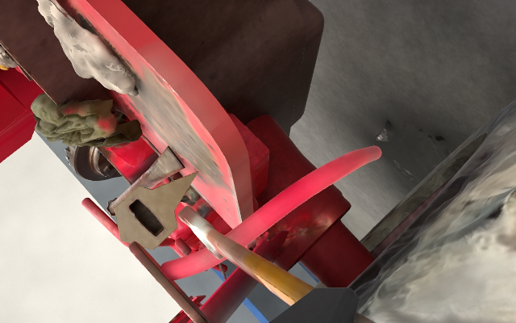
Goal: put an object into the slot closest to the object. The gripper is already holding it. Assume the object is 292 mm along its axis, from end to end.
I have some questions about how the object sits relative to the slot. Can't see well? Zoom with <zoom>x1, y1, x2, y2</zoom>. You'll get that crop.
<zoom>80, 113, 290, 323</zoom>
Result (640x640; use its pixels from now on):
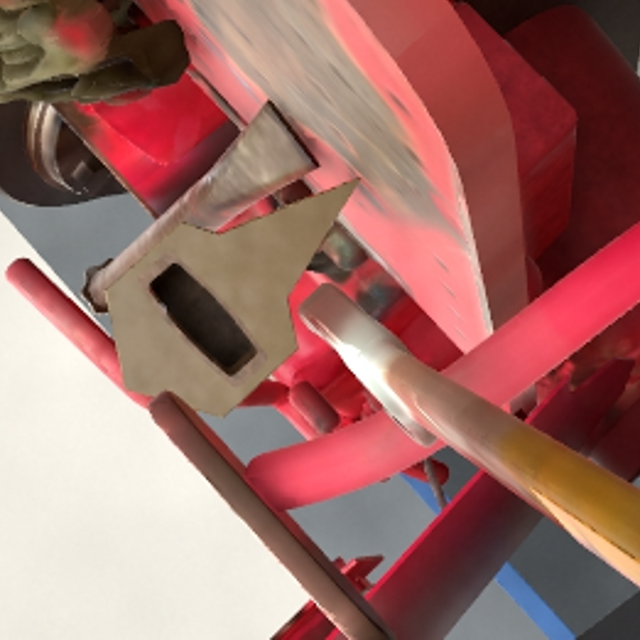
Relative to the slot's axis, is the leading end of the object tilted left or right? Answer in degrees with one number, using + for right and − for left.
-5
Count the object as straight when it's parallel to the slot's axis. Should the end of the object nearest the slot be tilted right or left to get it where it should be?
right
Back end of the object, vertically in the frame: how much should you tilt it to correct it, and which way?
3°, up
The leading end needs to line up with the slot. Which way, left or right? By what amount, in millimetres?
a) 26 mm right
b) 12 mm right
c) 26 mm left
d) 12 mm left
c
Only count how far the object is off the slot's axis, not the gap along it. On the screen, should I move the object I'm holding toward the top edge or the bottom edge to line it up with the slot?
bottom
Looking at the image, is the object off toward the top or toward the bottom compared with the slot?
It's off toward the top of the image.
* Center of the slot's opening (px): (202, 319)
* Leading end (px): (360, 354)
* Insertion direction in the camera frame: [-0.23, 0.06, 0.97]
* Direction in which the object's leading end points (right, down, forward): [-0.32, 0.00, 0.95]
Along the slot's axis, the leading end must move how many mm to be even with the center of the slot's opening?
Can't tell exactly from nearly end-on: probably 172 to 224 mm. A side view would settle it.
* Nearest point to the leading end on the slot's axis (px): (220, 381)
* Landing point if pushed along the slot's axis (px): (284, 305)
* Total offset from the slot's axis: 26 mm
